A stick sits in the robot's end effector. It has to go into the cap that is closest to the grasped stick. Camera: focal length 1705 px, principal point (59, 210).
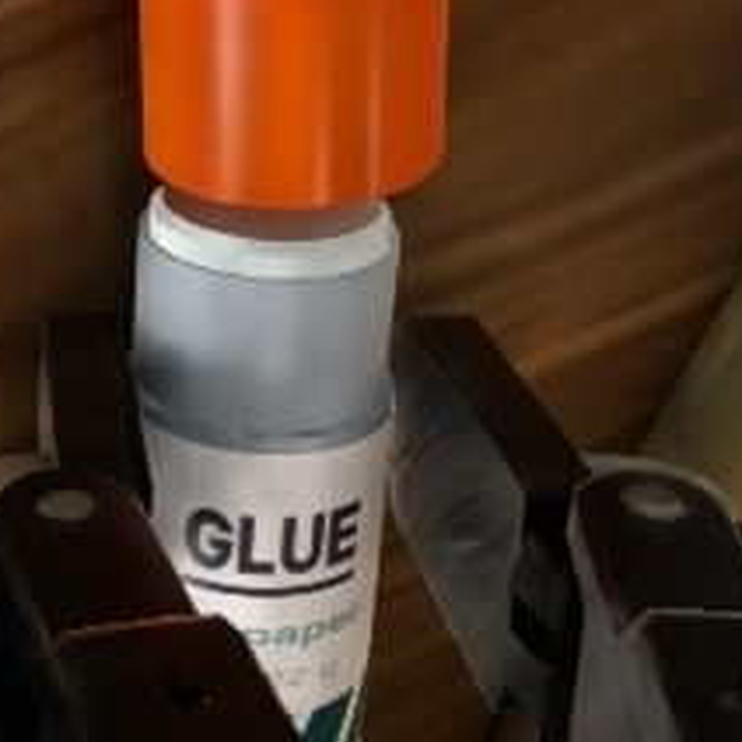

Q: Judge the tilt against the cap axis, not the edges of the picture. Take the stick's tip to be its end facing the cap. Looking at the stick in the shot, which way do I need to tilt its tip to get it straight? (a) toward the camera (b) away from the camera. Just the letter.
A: a
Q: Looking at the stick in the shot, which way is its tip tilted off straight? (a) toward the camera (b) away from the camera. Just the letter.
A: b
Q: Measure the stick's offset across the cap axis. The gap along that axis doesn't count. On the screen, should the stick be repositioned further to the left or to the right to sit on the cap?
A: It should be repositioned further to the right.
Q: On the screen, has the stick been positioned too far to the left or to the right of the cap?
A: It has been positioned too far to the left.
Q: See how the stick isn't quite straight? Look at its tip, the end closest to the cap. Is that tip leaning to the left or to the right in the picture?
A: Right
